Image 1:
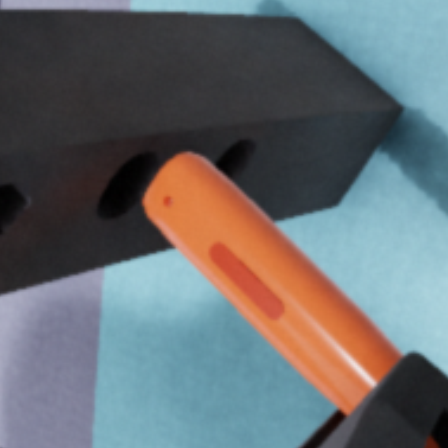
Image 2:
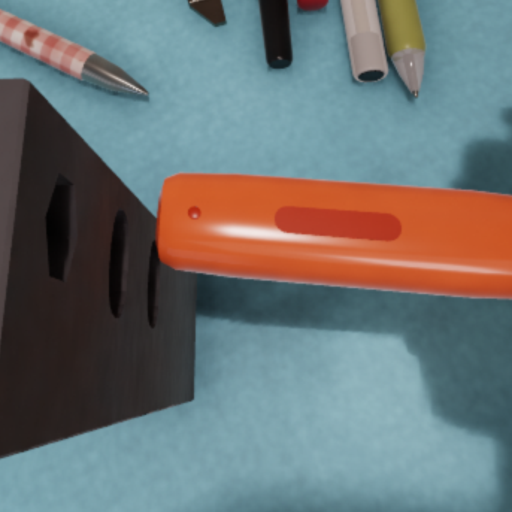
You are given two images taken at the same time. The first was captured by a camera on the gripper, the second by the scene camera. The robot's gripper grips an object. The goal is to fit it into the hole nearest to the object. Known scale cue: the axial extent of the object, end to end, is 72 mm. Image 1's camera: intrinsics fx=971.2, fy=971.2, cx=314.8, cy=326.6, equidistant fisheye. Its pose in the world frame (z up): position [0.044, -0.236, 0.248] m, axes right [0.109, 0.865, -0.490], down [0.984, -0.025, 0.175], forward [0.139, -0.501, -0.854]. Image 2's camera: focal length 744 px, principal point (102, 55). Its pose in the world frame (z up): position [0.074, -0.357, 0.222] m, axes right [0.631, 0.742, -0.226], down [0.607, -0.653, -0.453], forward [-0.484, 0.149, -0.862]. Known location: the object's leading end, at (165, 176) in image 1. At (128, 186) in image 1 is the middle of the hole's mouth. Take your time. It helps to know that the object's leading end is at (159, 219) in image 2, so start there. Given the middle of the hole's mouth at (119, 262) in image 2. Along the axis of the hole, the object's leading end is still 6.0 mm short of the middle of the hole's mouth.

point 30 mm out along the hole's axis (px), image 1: (229, 290)
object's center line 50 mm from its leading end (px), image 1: (353, 363)
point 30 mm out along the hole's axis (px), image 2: (314, 271)
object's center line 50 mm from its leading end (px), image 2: (492, 245)
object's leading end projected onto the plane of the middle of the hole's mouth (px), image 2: (123, 218)
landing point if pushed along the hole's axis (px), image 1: (146, 157)
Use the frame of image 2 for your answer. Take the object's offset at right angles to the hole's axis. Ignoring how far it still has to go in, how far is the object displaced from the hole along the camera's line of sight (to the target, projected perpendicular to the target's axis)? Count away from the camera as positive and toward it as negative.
+2 mm
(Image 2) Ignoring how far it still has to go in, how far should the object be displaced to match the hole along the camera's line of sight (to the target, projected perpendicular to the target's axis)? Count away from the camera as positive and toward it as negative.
-2 mm
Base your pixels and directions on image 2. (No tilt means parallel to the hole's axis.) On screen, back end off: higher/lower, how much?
Lower, 3°
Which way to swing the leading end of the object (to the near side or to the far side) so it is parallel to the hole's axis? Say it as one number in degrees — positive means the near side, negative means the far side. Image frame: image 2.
-3
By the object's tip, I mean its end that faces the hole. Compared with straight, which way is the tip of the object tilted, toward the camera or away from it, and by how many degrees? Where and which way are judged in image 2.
Toward the camera, 3°
